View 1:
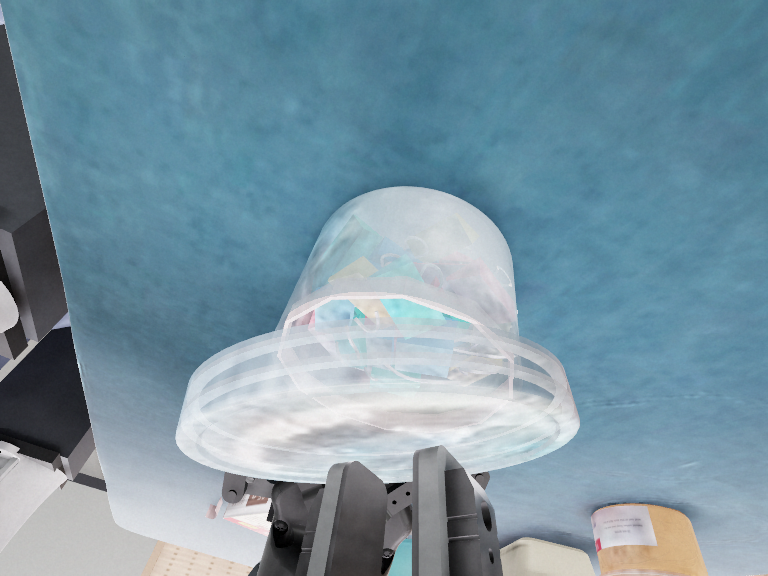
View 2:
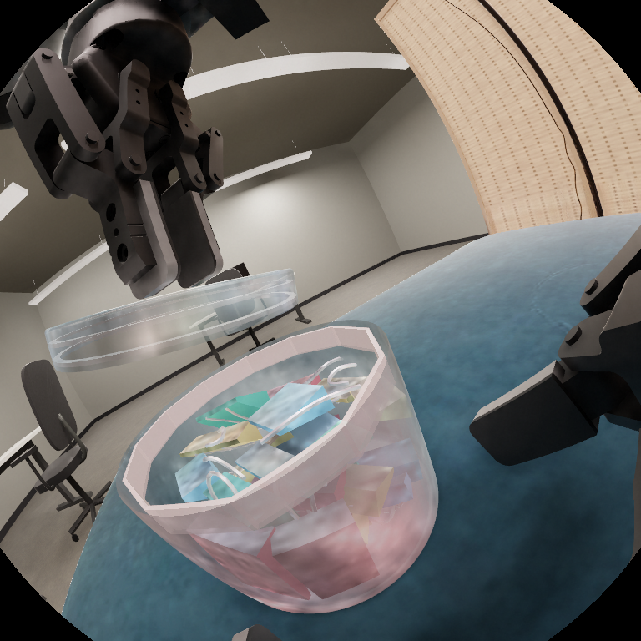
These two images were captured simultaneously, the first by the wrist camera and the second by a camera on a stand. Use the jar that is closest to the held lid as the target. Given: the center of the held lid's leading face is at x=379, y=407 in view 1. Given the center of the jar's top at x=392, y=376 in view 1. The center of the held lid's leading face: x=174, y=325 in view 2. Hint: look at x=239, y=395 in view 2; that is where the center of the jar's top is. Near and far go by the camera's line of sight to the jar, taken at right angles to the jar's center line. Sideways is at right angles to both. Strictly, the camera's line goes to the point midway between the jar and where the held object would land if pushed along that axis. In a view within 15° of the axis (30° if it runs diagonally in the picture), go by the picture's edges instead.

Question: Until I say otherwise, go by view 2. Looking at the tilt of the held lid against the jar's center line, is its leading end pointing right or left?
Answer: left
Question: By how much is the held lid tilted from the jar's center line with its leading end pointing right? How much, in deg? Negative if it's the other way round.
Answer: -14
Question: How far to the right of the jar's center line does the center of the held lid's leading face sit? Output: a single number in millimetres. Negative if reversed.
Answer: -8
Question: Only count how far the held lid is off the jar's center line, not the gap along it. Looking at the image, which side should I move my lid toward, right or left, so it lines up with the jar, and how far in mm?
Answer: Right, 8 mm
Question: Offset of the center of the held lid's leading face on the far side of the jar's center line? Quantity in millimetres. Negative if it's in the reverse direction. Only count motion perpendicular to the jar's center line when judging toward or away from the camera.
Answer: 29
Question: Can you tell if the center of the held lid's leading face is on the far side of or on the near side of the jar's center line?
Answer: far side
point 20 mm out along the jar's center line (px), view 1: x=383, y=424
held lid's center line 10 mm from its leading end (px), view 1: x=380, y=443
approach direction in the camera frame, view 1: [0.17, -0.70, 0.70]
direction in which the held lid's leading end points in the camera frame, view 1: [-0.04, -0.82, 0.57]
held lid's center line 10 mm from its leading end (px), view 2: x=168, y=300
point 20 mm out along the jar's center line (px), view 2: x=207, y=340
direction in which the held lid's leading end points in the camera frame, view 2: [0.16, 0.97, 0.21]
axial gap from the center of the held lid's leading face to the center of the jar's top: 29 mm
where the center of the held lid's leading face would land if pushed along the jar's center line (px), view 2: x=210, y=387
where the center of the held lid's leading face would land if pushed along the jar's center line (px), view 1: x=394, y=328
